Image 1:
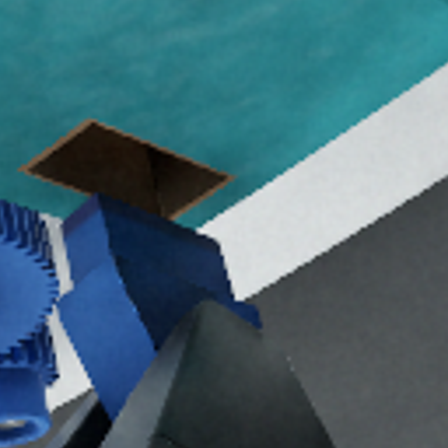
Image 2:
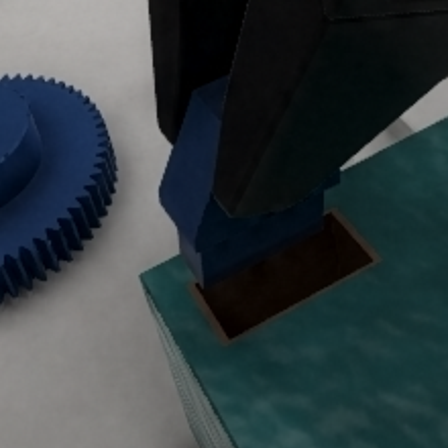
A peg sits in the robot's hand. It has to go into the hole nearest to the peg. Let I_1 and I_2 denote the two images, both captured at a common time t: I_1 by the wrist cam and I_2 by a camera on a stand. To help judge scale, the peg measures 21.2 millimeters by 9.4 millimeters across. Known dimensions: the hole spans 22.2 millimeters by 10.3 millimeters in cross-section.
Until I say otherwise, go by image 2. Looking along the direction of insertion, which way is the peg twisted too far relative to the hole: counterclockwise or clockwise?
counterclockwise
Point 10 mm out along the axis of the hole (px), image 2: (273, 223)
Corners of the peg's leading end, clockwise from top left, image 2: (179, 255), (295, 198), (323, 230), (204, 290)
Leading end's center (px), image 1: (141, 232)
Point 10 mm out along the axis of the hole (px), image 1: (149, 252)
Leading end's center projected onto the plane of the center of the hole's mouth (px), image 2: (257, 269)
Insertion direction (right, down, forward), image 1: [-0.20, -0.74, 0.64]
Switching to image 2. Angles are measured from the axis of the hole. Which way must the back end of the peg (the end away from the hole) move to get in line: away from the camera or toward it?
Away from the camera
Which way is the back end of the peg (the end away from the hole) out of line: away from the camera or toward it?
Toward it
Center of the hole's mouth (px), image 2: (283, 272)
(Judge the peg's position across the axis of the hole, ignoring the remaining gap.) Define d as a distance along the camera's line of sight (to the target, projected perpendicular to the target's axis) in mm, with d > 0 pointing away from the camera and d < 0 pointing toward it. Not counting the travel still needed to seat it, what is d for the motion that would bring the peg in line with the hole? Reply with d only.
-1.3
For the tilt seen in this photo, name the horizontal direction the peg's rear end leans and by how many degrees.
Right, 7°
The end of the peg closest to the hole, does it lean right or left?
It leans left.
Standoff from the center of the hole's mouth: 5.5 mm
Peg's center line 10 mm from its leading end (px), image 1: (158, 306)
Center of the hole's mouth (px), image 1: (130, 174)
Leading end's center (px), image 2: (252, 242)
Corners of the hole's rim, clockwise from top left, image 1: (26, 170), (92, 122), (228, 177), (164, 220)
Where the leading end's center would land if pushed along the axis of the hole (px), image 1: (131, 190)
